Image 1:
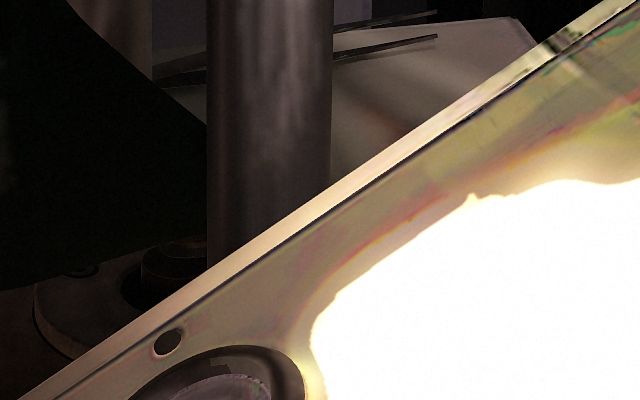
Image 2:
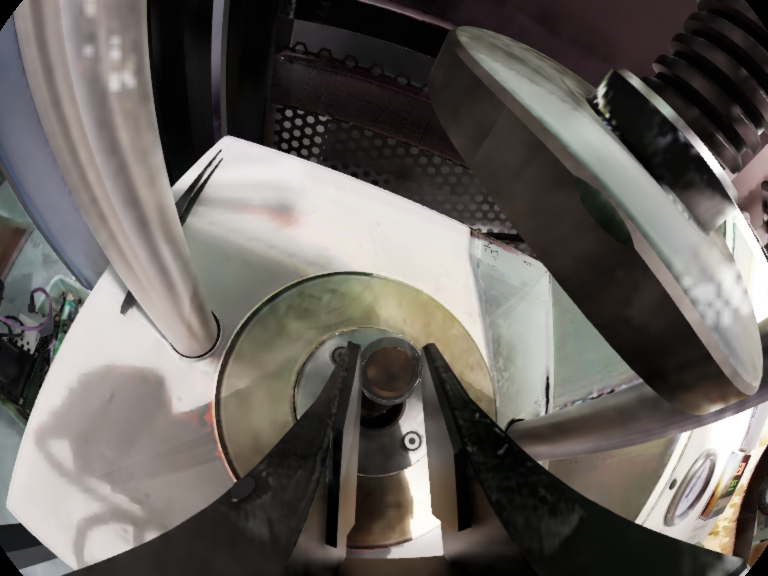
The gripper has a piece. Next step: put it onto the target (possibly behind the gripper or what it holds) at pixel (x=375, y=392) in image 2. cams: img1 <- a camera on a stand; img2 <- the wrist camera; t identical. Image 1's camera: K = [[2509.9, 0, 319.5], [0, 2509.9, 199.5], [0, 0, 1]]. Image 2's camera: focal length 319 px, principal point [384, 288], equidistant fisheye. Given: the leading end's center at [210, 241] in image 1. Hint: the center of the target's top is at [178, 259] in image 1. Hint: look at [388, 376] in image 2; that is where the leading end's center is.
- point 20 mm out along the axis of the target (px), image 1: [178, 186]
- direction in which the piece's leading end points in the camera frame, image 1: [0.18, 0.95, 0.26]
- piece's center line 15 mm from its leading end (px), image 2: [389, 368]
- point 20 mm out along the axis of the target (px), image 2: [389, 382]
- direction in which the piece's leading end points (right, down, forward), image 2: [-0.01, 0.45, 0.89]
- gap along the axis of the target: 5.4 mm
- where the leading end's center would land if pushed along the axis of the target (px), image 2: [385, 379]
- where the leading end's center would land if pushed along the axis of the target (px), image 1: [210, 261]
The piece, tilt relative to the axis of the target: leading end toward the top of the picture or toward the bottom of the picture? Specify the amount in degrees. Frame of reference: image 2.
up, 4°
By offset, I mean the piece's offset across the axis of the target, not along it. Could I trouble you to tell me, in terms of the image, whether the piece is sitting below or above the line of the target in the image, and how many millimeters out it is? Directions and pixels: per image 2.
Above, 6.3 mm
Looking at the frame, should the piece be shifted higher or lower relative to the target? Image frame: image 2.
Lower
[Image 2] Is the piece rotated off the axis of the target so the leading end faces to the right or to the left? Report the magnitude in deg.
right, 16°
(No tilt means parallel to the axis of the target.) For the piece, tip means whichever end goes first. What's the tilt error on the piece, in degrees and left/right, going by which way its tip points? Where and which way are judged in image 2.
16° right
